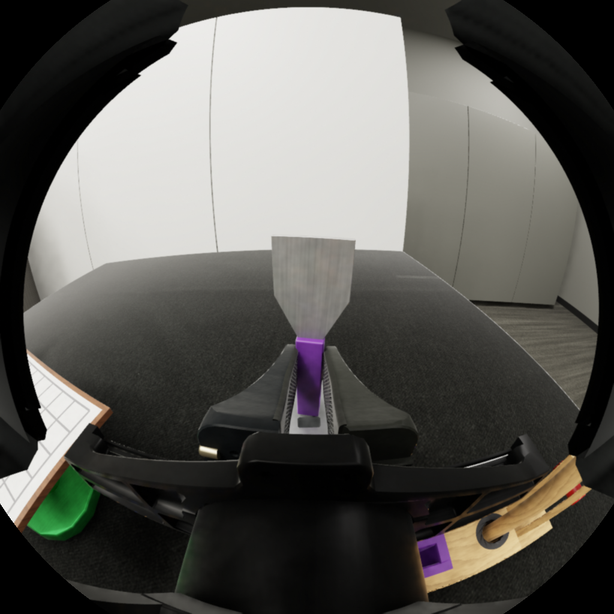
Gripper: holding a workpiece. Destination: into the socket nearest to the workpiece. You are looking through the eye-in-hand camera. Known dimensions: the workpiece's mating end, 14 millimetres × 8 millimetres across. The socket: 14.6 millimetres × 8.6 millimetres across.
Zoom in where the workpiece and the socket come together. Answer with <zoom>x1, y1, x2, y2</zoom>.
<zoom>250, 360, 350, 460</zoom>
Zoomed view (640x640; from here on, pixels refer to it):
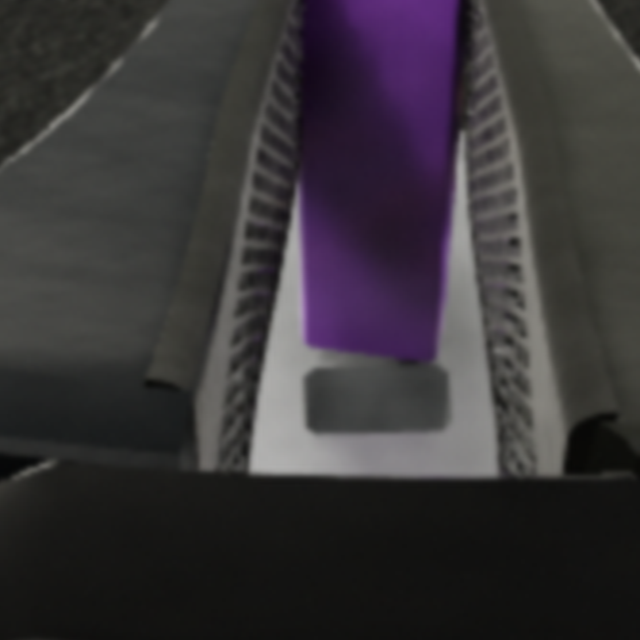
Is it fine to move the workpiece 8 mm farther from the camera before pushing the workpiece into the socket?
Not yet. That move goes the wrong way. Tilt the workpiece's tail end 4 degrees farther from the camera, pivoting on its leading end. Turn it 10 degrees counterclockwise, as seen from its tail end. Move the workpiece 8 mm closer to the camera. Then guide it straight in.
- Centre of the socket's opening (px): [377, 399]
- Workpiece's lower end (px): [374, 329]
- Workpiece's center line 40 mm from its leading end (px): [381, 58]
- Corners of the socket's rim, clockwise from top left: [303, 367], [447, 364], [453, 430], [303, 434]
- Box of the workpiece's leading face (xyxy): [299, 290, 446, 368]
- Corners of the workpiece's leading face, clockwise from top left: [313, 290], [446, 306], [437, 368], [299, 351]
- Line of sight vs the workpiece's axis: 35 degrees
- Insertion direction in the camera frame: [0.01, 0.89, 0.45]
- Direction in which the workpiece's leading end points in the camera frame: [-0.01, 0.86, 0.51]
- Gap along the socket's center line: 2 mm
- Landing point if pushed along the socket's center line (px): [374, 341]
